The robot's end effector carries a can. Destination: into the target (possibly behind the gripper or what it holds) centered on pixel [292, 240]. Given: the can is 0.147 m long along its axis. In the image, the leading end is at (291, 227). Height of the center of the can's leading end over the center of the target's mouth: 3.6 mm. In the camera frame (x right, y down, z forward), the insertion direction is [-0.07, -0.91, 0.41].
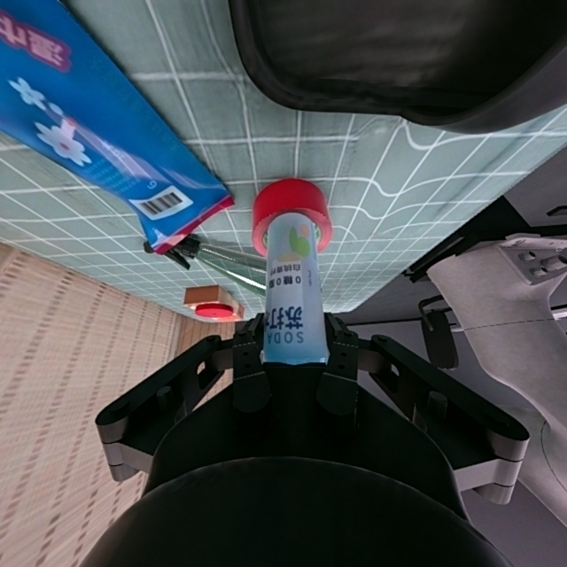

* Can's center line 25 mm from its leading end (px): (291, 245)
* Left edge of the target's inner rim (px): (263, 244)
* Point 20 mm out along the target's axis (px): (293, 253)
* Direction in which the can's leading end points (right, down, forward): [-0.01, -0.92, 0.38]
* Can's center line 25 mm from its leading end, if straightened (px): (293, 245)
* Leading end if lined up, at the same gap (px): (292, 243)
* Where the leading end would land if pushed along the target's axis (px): (290, 224)

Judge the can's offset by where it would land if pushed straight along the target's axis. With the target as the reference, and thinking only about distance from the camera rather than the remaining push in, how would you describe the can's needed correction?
Further from the camera

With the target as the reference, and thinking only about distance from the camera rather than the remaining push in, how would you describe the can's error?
Closer to the camera than the target

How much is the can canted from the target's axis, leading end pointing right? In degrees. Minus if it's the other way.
4

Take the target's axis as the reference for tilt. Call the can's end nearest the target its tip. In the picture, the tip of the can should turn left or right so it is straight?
left
